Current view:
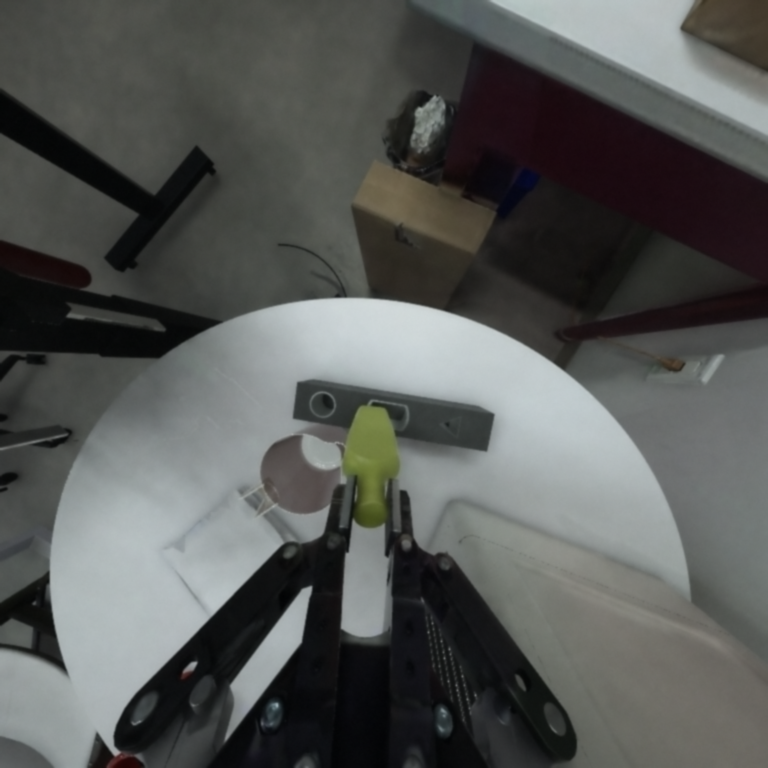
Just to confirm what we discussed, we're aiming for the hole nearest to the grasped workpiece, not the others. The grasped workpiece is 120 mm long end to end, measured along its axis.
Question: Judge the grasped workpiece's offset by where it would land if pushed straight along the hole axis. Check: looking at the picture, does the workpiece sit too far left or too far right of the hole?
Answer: Too far left
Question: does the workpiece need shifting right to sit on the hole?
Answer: yes
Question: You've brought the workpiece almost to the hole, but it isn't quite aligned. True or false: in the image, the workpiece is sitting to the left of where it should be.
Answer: True
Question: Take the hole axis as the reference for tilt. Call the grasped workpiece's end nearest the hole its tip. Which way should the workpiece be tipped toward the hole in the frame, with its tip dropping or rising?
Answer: dropping
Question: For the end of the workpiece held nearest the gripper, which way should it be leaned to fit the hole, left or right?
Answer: left
